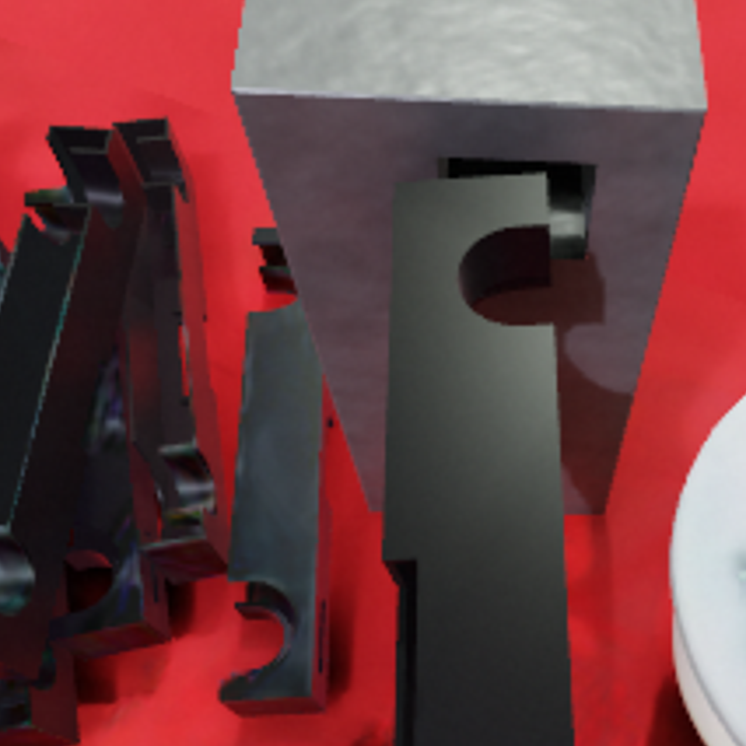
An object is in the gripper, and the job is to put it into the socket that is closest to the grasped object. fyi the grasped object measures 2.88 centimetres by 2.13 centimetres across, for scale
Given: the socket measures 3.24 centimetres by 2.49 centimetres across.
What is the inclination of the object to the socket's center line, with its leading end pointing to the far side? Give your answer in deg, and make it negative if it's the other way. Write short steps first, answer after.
Leading end at (477, 223)
50 mm back along its center line: (479, 438)
If it were straight, that would be at (473, 435)
The difference has a component of 2.2 px to the far side
At about 3.17 px/mm, that's 2.2 / 3.17 = 0.7 mm
Its back end leans asin(0.7 / 50) = 1° that way, so its leading end points to the near side
So: -1
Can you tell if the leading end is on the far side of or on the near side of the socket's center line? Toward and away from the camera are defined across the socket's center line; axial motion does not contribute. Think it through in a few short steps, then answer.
Leading end at (477, 223), socket at (516, 212)
Gap along the axis ≈ 11.4 mm
Pushed straight in, it lands at (478, 181)
Its miss has a component of 29.0 px to the near side
Scale that way ≈ 4.06 px/mm
Offset = 29.0 / 4.06 = 7.1 mm
So: near side
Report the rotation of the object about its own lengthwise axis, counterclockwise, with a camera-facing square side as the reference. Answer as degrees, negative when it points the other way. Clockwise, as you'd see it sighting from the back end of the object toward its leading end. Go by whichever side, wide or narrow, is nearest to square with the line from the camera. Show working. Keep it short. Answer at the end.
Across its leading end, its midline runs from (406, 227) to (548, 219)
Square to the camera, that would run from (404, 220) to (548, 226)
So it's rolled about 6° counterclockwise
So: 6
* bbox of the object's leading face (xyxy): [394, 173, 550, 267]
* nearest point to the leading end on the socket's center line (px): (516, 253)
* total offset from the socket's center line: 10.8 mm
